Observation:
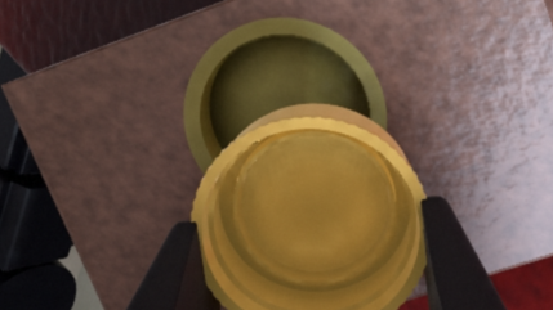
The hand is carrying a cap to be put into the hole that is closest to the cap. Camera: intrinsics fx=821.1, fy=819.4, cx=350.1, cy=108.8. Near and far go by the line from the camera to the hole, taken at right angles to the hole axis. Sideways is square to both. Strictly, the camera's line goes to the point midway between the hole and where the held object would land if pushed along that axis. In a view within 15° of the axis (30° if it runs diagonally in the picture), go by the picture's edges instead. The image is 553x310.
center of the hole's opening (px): (284, 119)
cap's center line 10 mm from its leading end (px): (311, 225)
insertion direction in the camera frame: [0.07, -0.22, 0.97]
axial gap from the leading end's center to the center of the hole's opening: 0.0346 m
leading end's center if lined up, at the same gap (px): (249, 174)
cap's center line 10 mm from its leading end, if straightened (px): (307, 224)
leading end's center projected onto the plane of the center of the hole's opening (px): (335, 140)
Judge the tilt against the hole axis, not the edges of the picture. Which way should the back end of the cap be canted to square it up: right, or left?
It should be canted left.
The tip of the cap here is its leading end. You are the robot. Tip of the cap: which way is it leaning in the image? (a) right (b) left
b
